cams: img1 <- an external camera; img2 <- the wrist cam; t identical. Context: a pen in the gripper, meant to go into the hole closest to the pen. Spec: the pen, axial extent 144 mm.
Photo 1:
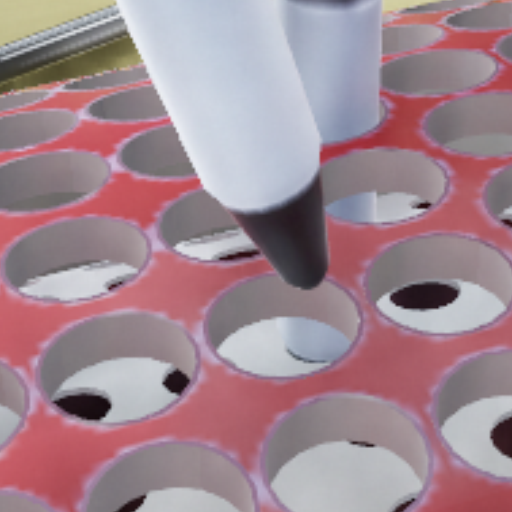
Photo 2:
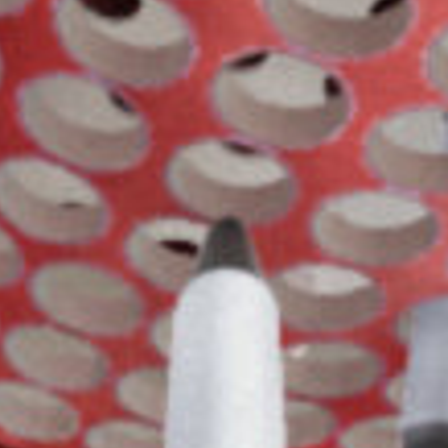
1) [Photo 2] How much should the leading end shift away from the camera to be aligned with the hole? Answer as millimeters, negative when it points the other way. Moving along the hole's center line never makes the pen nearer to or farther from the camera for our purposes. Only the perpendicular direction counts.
-3.0
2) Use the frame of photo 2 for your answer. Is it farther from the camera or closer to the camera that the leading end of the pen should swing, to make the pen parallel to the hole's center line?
closer
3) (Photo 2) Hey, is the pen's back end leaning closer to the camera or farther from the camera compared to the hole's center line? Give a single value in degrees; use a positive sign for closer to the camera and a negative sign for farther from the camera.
14
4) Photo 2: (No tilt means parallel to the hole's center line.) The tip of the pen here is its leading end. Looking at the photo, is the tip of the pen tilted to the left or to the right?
To the left.
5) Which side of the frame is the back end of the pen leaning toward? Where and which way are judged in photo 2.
Right
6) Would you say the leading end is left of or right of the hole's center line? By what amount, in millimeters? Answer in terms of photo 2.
0.6 mm right
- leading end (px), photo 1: (310, 280)
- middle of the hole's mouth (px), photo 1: (285, 324)
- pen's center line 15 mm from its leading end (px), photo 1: (254, 143)
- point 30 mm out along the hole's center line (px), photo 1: (269, 18)
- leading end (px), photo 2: (227, 224)
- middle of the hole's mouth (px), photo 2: (229, 182)
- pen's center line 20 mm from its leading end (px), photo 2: (226, 362)
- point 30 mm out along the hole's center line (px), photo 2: (178, 434)
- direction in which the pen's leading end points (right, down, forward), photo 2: [0.04, -0.74, 0.67]
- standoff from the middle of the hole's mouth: 3.1 mm
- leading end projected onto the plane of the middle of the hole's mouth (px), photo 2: (232, 201)
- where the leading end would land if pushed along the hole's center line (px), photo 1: (311, 307)
